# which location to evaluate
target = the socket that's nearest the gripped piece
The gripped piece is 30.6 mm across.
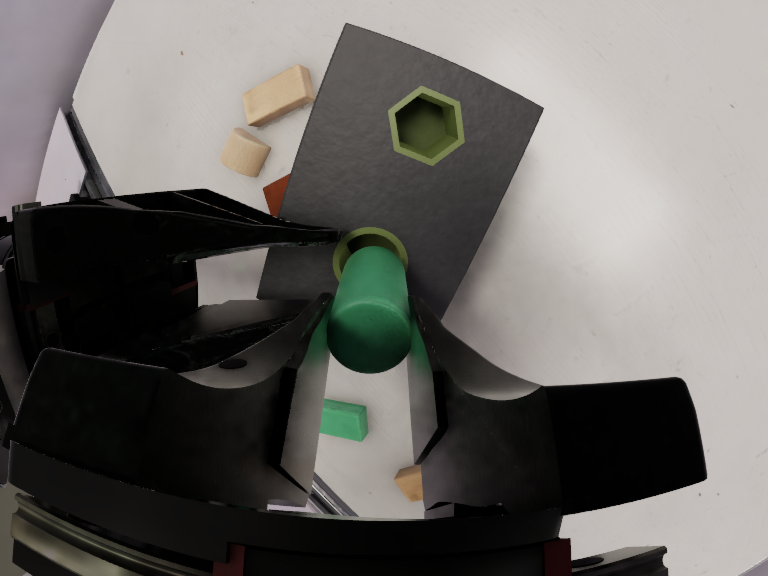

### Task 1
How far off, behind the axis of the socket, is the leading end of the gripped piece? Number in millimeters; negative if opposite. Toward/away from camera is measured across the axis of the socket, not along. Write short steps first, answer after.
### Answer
Leading end at [373, 275], socket at [370, 263]
Gap along the axis ≈ 5.4 mm
Pushed straight in, it lands at [374, 270]
Its miss has a component of 6.8 px away from the viewer
Scale that way ≈ 1.84 px/mm
Offset = 6.8 / 1.84 = 3.7 mm
So: 3.7

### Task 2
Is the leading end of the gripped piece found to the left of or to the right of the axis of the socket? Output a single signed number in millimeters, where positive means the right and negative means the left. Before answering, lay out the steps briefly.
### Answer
Leading end at [373, 275], socket at [370, 263]
Gap along the axis ≈ 5.4 mm
Pushed straight in, it lands at [374, 270]
Its miss has a component of 4.6 px to the right
Scale that way ≈ 2.01 px/mm
Offset = 4.6 / 2.01 = 2.3 mm
So: 2.3

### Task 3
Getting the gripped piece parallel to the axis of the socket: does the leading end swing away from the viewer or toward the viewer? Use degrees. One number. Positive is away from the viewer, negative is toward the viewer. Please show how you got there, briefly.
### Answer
If it were straight, the gripped piece would be seen about 25° from end-on
It's seen about 21° from end-on
Its tail end leans 25 - 21 = 4° toward the viewer, so its leading end points away from the viewer
So: -4
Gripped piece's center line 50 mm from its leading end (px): [370, 322]
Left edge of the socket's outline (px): [338, 261]
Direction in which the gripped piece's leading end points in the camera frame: [0.00, -0.38, 0.92]
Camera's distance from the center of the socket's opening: 18.9 cm
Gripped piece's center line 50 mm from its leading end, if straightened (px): [370, 331]
